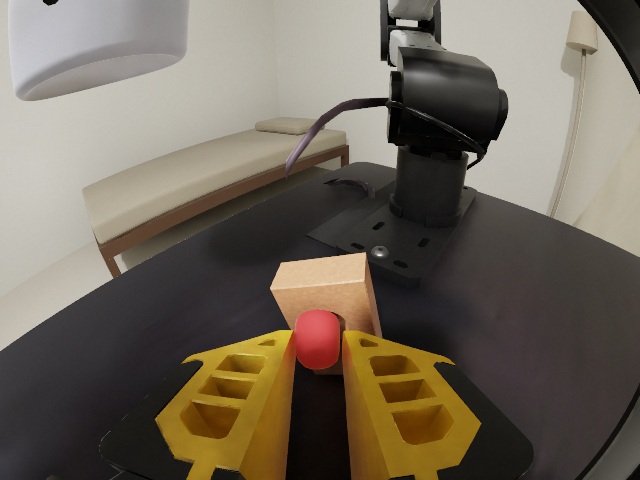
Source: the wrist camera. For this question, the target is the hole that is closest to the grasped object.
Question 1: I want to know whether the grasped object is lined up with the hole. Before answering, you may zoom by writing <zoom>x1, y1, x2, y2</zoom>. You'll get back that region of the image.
<zoom>250, 270, 360, 380</zoom>
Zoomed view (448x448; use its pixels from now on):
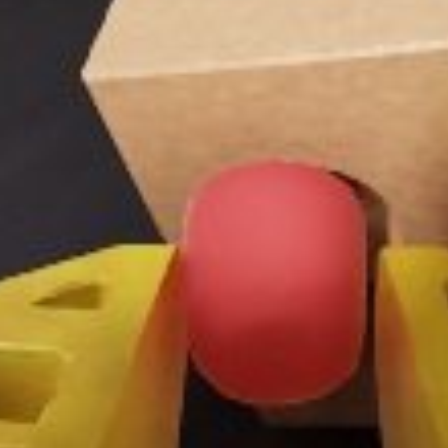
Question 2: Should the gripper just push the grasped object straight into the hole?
No. Swing the grasped object's rear end 9 degrees left and 5 degrees farther from the camera, pivoting on its leading end. Move the grasped object 2.7 mm right and 3.7 mm farther from the camera. Then push it straight in.
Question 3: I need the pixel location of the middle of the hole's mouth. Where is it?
(302, 232)
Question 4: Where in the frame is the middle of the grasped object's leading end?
(275, 219)
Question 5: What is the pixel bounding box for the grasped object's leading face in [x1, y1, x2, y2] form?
[186, 156, 364, 275]
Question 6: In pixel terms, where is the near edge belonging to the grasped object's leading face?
(286, 155)
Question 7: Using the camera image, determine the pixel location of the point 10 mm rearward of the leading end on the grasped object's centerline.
(274, 305)
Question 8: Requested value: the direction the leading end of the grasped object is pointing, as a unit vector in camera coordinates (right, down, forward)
[0.00, -0.50, 0.87]
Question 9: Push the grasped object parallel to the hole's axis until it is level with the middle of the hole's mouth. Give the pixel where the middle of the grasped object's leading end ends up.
(279, 202)
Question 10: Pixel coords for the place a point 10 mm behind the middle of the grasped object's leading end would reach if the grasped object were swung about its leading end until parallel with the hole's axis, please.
(255, 307)
